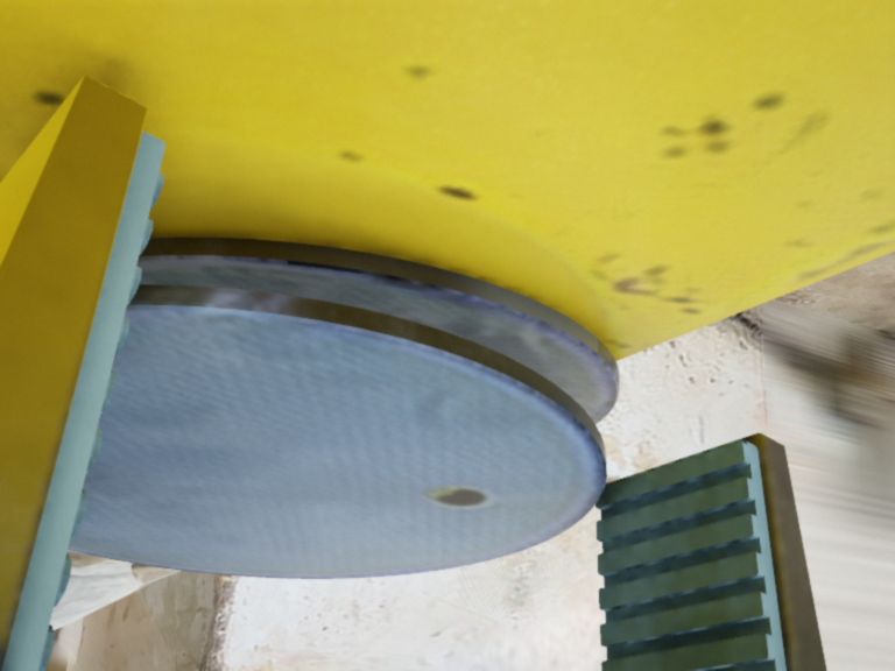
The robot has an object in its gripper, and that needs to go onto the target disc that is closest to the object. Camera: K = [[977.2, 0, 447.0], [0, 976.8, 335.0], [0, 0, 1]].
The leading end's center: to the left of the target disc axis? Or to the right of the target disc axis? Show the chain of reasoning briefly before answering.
Leading end at [250, 469], target disc at [303, 388]
Gap along the axis ≈ 14.5 mm
Pushed straight on, it lands at [264, 359]
Its miss has a component of 42.2 px to the left
Scale that way ≈ 7.46 px/mm
Offset = 42.2 / 7.46 = 5.7 mm
So: left

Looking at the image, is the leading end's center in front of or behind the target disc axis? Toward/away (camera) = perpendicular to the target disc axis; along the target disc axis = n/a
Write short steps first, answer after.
Leading end at [250, 469], target disc at [303, 388]
Gap along the axis ≈ 14.5 mm
Pushed straight on, it lands at [264, 359]
Its miss has a component of 24.8 px toward the viewer
Scale that way ≈ 2.14 px/mm
Offset = 24.8 / 2.14 = 11.6 mm
So: in front

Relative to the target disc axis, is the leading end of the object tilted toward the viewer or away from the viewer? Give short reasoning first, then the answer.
Leading end at [250, 469]
10 mm back along its center line: [240, 548]
If it were straight, that would be at [239, 550]
The difference has a component of 1.6 px toward the viewer
At about 1.02 px/mm, that's 1.6 / 1.02 = 1.6 mm
Its back end leans asin(1.6 / 10) = 9° that way, so its leading end points away from the viewer
So: away

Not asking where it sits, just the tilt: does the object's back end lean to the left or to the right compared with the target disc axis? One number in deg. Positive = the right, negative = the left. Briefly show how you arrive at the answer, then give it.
Leading end at [250, 469]
10 mm back along its center line: [240, 548]
If it were straight, that would be at [239, 550]
The difference has a component of 1.1 px to the right
At about 8.44 px/mm, that's 1.1 / 8.44 = 0.1 mm
Its back end leans asin(0.1 / 10) = 1° that way, so its leading end points to the left
So: +1
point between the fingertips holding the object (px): [447, 302]
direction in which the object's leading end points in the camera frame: [0.02, -0.88, 0.48]
